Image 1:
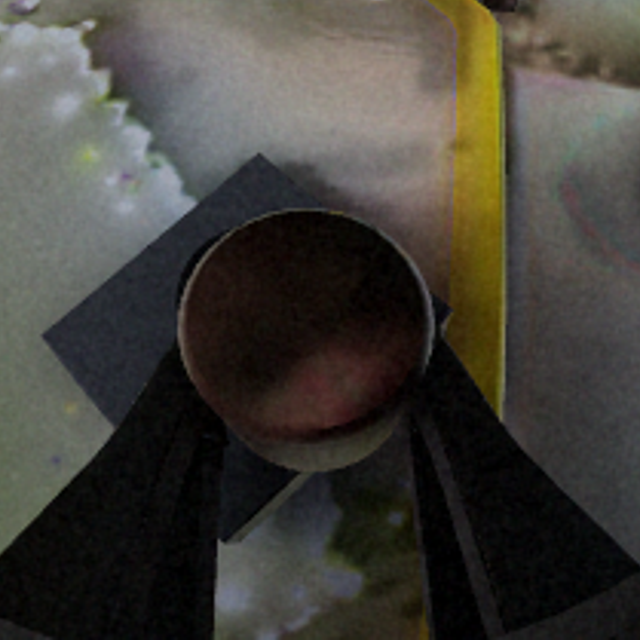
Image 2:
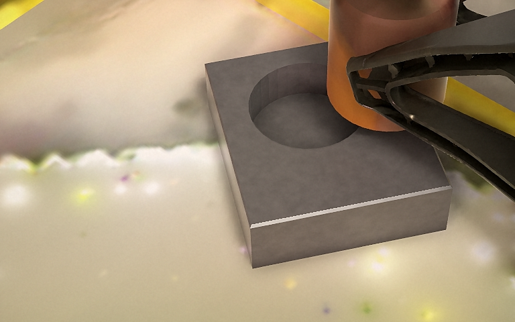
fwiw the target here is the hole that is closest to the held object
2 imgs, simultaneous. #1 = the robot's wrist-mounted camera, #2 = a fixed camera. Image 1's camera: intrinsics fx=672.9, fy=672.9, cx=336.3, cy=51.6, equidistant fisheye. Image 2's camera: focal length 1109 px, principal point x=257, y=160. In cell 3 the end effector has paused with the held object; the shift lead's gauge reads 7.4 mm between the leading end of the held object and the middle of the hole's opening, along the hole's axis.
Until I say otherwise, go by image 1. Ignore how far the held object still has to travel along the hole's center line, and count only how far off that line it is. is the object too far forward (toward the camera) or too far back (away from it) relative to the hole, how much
too far forward, 21.9 mm
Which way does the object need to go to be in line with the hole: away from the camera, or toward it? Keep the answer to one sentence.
It needs to go away from the camera.
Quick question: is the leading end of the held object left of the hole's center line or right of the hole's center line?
Right
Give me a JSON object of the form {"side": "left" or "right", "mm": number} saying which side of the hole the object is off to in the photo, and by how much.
{"side": "right", "mm": 5.5}
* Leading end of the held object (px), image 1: x=313, y=381
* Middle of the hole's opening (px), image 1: x=258, y=297
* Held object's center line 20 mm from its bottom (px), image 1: x=309, y=353
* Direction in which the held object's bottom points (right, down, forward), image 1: [0.00, 0.66, 0.75]
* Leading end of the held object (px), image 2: x=385, y=88
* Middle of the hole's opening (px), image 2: x=307, y=104
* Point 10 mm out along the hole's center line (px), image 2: x=307, y=80
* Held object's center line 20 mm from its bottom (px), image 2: x=390, y=36
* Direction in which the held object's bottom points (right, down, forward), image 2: [0.02, 0.66, 0.75]
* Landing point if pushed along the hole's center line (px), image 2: x=384, y=105
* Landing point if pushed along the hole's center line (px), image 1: x=315, y=389
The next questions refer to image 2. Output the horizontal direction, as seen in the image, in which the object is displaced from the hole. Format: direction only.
right
